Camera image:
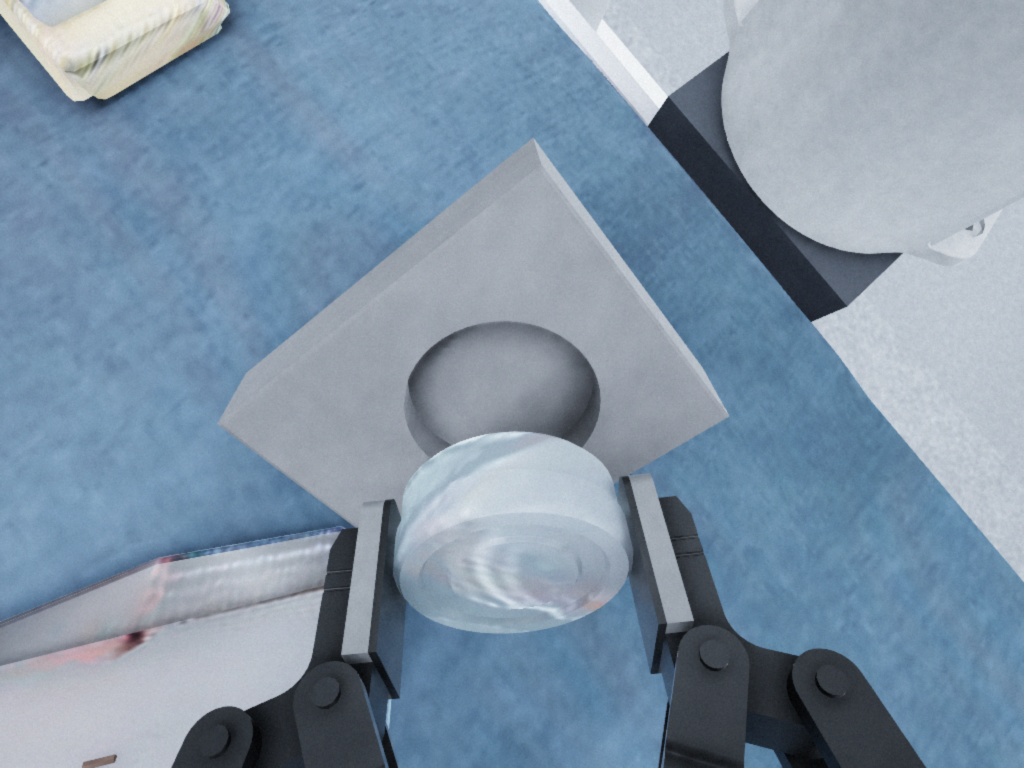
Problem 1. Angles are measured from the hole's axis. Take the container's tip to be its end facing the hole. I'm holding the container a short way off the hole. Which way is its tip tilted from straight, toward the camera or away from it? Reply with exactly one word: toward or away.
toward

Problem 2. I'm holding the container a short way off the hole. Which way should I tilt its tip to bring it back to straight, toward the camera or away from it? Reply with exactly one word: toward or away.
away
